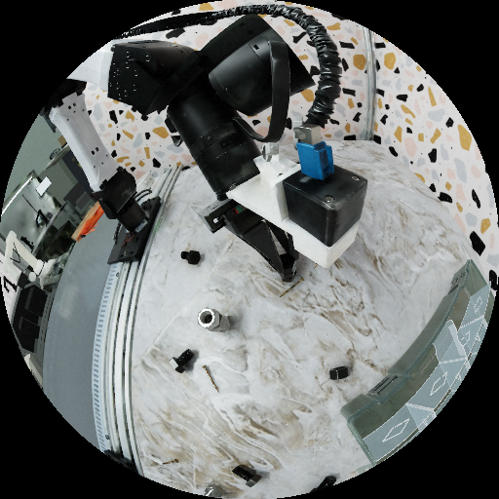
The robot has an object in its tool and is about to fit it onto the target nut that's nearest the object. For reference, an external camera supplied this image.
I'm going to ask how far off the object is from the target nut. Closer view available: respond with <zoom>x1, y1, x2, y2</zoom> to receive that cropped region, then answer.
<zoom>240, 210, 340, 310</zoom>
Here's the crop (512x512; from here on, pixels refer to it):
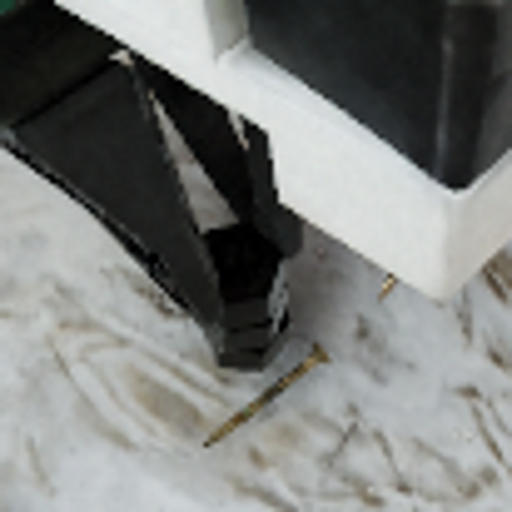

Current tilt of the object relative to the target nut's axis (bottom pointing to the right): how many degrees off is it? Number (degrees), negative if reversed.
+2.3

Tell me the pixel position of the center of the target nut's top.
[238, 291]

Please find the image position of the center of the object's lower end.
[236, 288]

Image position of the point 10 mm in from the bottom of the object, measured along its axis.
[233, 266]

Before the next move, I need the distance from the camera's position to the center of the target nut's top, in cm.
21.4 cm

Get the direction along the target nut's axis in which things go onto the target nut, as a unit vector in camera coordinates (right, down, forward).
[0.21, 0.56, 0.80]

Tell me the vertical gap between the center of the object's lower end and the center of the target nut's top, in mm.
2.5

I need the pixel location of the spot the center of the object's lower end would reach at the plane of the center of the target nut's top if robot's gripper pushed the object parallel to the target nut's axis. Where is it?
[237, 293]
